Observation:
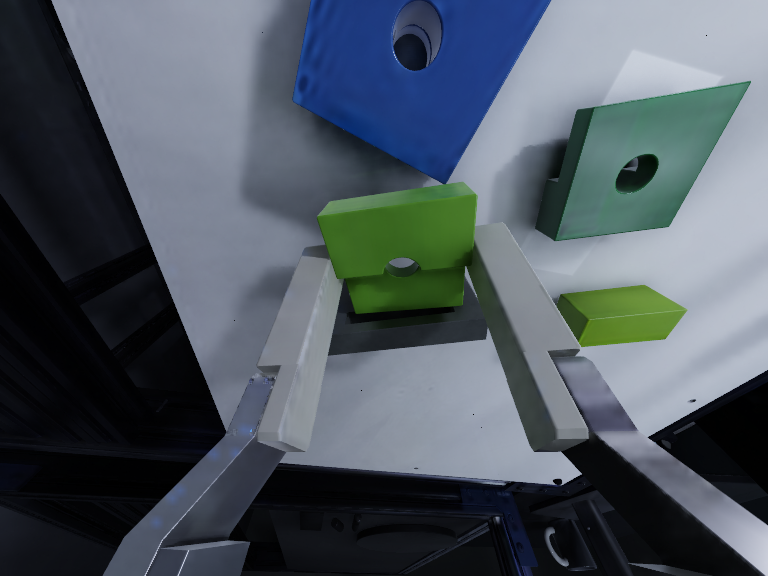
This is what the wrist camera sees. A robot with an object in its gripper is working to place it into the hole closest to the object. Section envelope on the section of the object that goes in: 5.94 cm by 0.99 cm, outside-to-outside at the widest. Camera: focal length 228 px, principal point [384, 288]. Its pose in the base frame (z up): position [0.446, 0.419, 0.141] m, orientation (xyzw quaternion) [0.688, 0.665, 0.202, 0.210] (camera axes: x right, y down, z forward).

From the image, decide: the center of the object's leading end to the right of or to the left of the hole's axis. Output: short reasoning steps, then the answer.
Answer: Leading end at [407, 304], hole at [398, 312]
Gap along the axis ≈ 1.4 mm
Pushed straight in, it lands at [407, 306]
Its miss has a component of 10.0 px right
Scale that way ≈ 1.77 px/mm
Offset = 10.0 / 1.77 = 5.6 mm
Answer: Right
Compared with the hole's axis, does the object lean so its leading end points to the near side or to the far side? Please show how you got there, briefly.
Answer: If it were straight, the object would be seen about 52° from end-on
It's seen about 50° from end-on
Its tail end leans 52 - 50 = 2° to the near side, so its leading end points to the far side
Answer: Far side
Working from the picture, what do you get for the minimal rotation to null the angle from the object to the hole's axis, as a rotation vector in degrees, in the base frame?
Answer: [0, -2, 0]
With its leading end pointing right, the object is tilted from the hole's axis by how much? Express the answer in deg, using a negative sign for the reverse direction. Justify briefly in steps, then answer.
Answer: Leading end at [407, 304]
50 mm back along its center line: [396, 218]
If it were straight, that would be at [396, 217]
The difference has a component of 0.2 px right
At about 2.26 px/mm, that's 0.2 / 2.26 = 0.1 mm
Its tail end leans asin(0.1 / 50) = 0° that way
Answer: 0
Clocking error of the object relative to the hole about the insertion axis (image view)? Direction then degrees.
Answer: CW 3 deg
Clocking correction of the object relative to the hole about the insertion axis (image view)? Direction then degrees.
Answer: CCW 3 deg
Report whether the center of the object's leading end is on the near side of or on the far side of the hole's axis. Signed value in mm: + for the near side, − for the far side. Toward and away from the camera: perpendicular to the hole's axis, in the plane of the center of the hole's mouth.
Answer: -4.2
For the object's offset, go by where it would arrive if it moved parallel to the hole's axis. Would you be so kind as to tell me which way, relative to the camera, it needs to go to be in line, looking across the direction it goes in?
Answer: Toward the camera
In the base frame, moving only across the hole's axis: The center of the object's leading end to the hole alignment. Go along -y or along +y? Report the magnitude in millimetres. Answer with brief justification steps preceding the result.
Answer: Move right ≈ -5.7 mm, along [-0.12, 0.99, -0.02]
Move to the far side ≈ -4.2 mm, along [0.00, -0.02, -1.00]
y: -5.7 × 0.99 + -4.2 × -0.02 = -5.6 mm
Answer: 5.6 mm -y
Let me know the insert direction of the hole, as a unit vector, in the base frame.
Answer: [0.99, 0.12, 0.00]
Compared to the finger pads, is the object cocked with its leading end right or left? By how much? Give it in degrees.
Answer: 0°
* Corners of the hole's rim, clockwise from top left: [347, 312], [450, 300], [455, 311], [344, 324]
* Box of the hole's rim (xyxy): [344, 300, 455, 324]
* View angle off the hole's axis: 50°
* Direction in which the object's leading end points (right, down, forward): [0.15, 0.80, 0.58]
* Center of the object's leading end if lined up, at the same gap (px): [397, 310]
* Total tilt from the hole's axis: 2°
